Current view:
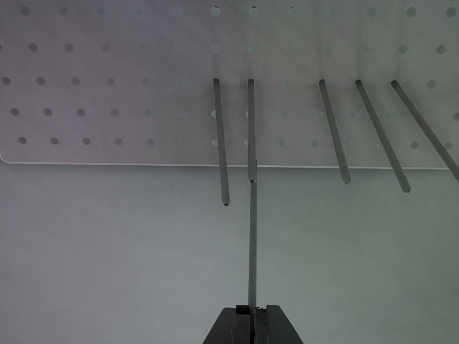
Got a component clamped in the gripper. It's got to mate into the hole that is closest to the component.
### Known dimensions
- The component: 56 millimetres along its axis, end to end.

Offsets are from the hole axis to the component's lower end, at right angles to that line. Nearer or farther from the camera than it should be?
nearer

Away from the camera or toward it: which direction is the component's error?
Toward the camera.

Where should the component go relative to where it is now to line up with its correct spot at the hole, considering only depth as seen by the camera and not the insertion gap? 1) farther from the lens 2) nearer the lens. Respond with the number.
1

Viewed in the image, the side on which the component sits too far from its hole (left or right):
Right

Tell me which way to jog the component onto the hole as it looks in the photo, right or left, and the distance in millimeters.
Left, 1.5 millimeters

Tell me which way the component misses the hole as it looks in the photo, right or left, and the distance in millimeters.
Right, 1.5 millimeters

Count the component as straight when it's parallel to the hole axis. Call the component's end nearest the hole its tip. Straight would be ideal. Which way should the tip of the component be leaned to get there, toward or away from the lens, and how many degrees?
Away from the lens, 7.6°

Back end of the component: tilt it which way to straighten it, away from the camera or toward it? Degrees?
Toward the camera, 7.6°

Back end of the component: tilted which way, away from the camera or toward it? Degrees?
Away from the camera, 7.6°
